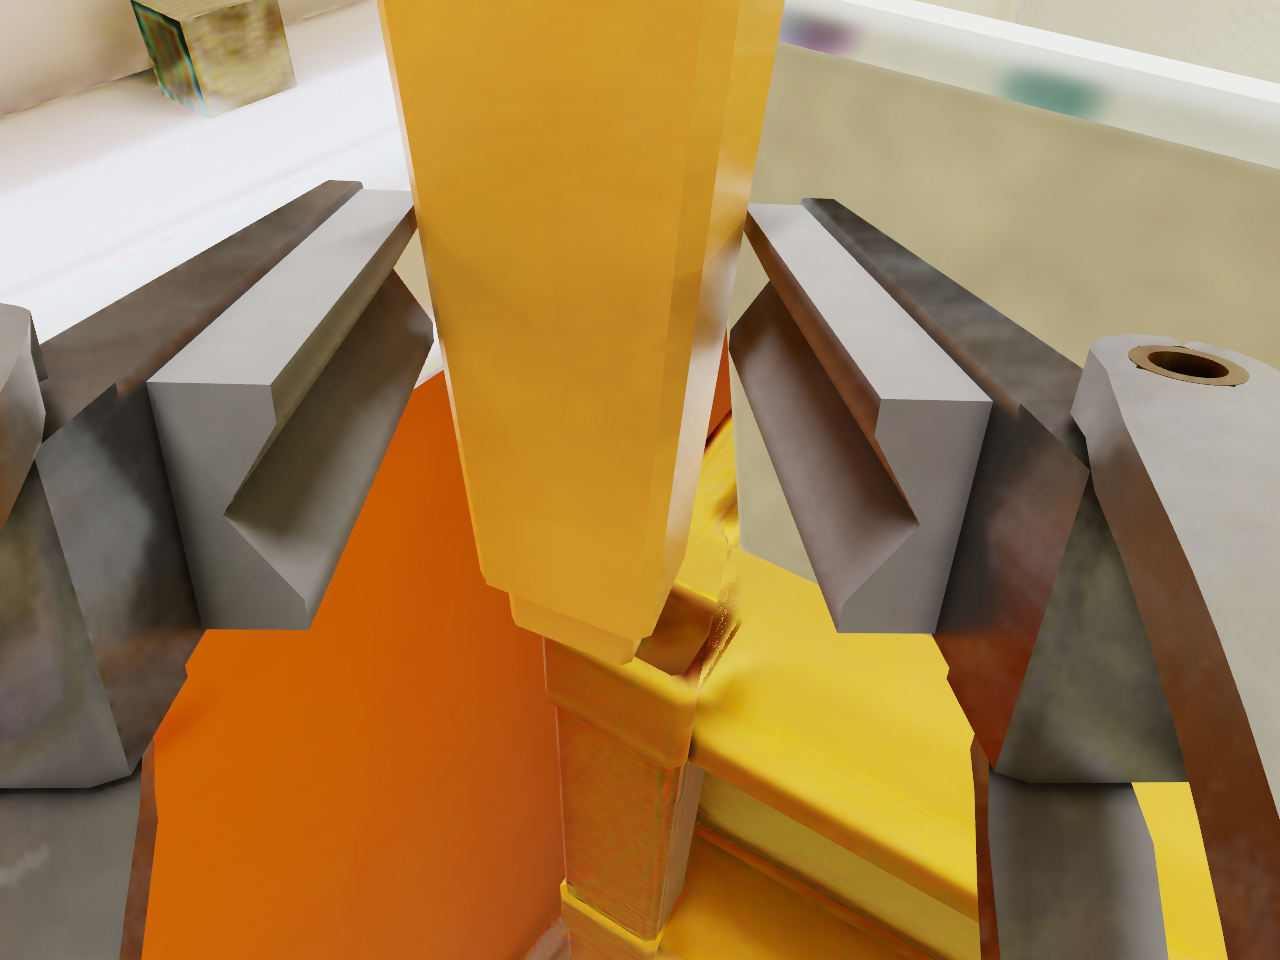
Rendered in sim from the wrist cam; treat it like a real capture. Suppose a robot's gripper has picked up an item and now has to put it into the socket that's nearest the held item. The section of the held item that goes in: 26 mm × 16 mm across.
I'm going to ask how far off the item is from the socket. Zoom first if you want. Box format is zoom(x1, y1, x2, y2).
zoom(310, 120, 970, 780)
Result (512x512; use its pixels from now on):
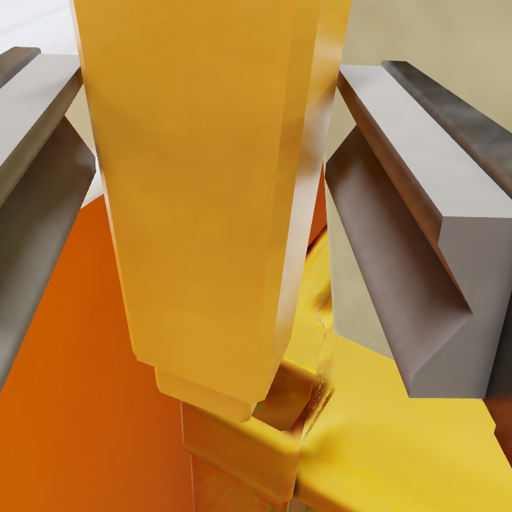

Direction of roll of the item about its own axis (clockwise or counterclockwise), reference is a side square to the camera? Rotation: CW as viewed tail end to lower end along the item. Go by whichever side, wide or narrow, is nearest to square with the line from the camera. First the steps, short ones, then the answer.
Across its lower end, its midline runs from (167, 364) to (258, 399)
Square to the camera, that would run from (162, 381) to (262, 381)
So it's rolled about 23° clockwise
Answer: Clockwise

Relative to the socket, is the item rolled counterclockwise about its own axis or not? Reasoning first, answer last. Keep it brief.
Across its lower end, its midline runs from (167, 364) to (258, 399)
Matched to the socket, that would run from (171, 358) to (255, 405)
So it's rolled about 9° counterclockwise
Answer: Yes

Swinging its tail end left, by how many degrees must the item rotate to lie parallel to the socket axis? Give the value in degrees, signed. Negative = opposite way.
+1

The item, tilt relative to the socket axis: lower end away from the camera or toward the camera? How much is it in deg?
Away, 8 degrees

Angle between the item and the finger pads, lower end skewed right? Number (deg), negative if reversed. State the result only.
+1

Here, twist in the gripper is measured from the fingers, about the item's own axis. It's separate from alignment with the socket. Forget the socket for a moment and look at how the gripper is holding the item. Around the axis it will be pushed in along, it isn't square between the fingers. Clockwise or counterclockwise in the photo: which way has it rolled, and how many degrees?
clockwise, 23 degrees

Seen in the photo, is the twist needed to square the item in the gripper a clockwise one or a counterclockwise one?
It's a counterclockwise twist.

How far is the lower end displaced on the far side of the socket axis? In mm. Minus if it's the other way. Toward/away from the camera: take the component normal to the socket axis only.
-0.6

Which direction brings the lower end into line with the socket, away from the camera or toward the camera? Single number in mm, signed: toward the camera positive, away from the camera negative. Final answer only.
-0.6
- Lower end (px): (212, 381)
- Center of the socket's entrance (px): (257, 387)
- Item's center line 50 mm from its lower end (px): (212, 268)
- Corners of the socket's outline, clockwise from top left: (231, 344), (318, 387), (287, 435), (196, 387)
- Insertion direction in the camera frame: [-0.04, 0.69, 0.72]
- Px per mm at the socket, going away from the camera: 3.1
